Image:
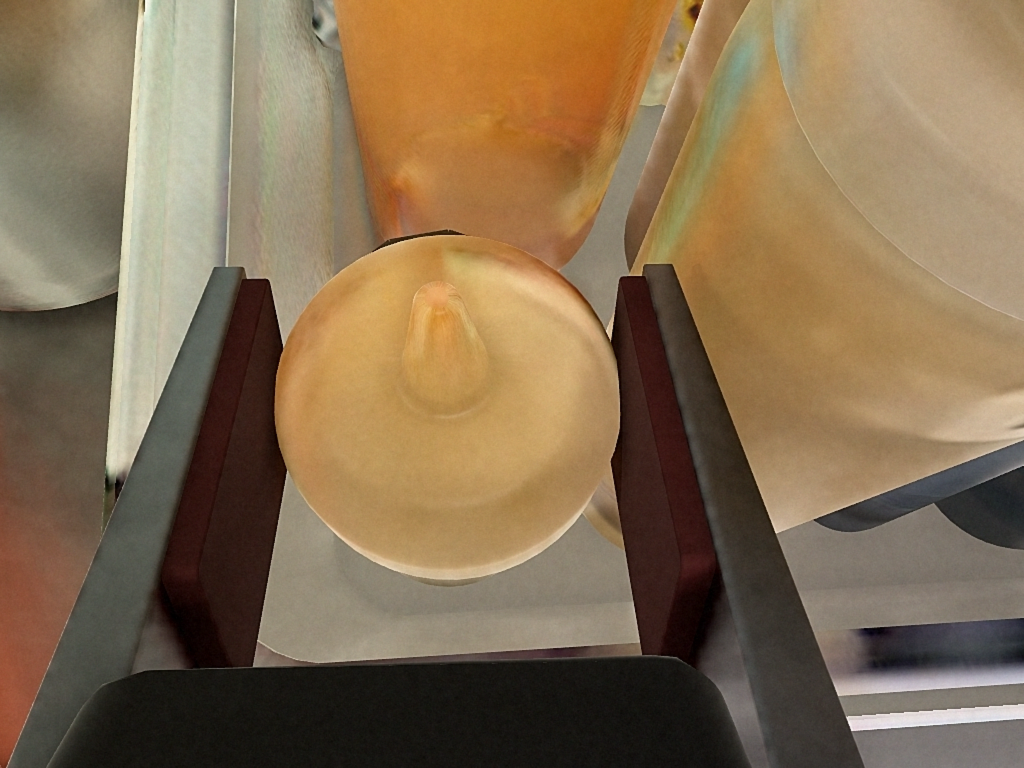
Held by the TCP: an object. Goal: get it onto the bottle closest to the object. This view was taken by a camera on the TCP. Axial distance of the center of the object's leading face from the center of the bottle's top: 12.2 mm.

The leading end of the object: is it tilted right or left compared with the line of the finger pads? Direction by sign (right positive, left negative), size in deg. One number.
1
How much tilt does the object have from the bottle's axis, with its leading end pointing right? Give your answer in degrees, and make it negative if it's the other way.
1
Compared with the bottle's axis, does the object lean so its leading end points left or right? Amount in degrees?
1° right
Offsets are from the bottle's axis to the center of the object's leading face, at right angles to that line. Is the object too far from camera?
No
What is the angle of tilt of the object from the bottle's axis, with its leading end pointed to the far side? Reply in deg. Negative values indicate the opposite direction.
-1
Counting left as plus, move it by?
1.0 mm
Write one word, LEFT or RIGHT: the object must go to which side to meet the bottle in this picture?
LEFT
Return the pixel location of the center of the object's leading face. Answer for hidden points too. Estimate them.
[452, 419]
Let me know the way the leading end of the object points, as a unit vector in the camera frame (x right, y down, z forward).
[-0.03, 0.31, 0.95]
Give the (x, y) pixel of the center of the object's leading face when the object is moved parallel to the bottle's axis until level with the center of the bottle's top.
[453, 441]
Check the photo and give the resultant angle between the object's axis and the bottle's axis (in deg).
1
